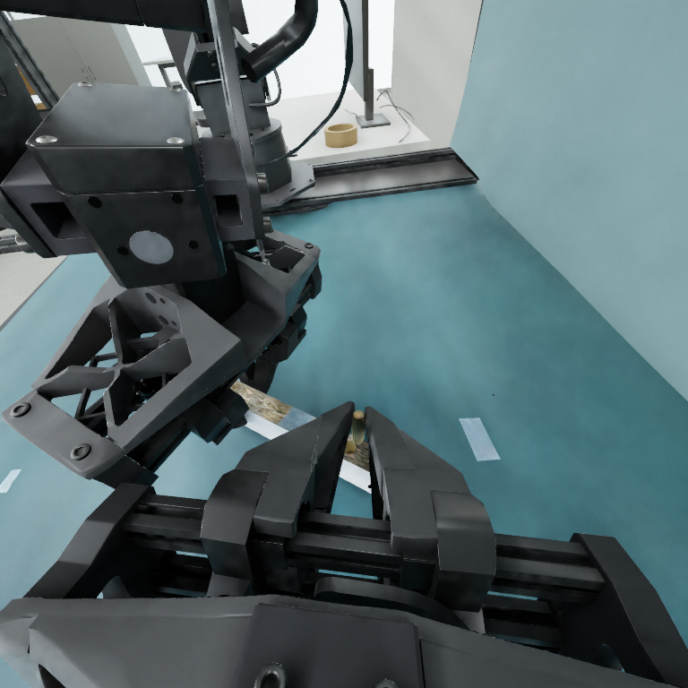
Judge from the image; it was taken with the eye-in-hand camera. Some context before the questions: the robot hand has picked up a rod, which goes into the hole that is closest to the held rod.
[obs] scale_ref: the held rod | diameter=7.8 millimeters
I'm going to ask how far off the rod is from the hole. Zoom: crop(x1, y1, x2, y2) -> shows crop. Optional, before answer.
crop(320, 390, 420, 490)
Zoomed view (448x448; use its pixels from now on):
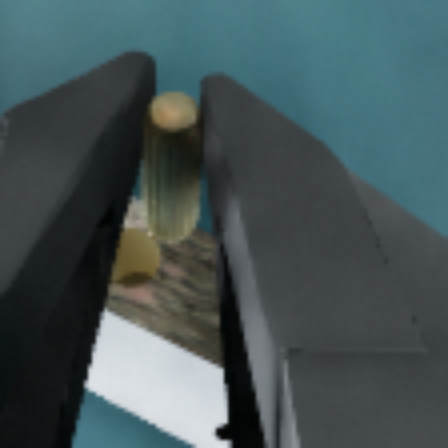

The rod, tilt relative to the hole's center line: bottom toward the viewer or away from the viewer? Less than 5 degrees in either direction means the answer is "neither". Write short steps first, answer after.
If it were straight, the rod would be seen about 21° from end-on
It's seen about 33° from end-on
Its tail end leans 33 - 21 = 12° away from the viewer, so its bottom points toward the viewer
Final answer: Toward

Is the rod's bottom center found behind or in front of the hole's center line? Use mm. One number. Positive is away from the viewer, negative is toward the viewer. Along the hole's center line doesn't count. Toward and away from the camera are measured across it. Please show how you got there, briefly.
Bottom at (169, 222), hole at (131, 257)
Gap along the axis ≈ 3.8 mm
Pushed straight in, it lands at (170, 233)
Its miss has a component of 18.2 px away from the viewer
Scale that way ≈ 7.22 px/mm
Offset = 18.2 / 7.22 = 2.5 mm
Final answer: 2.5
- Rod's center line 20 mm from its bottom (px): (173, 133)
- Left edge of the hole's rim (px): (101, 261)
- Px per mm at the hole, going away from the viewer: 7.3
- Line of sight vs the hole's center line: 20 degrees
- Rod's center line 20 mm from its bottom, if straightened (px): (163, 161)
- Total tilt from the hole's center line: 12 degrees
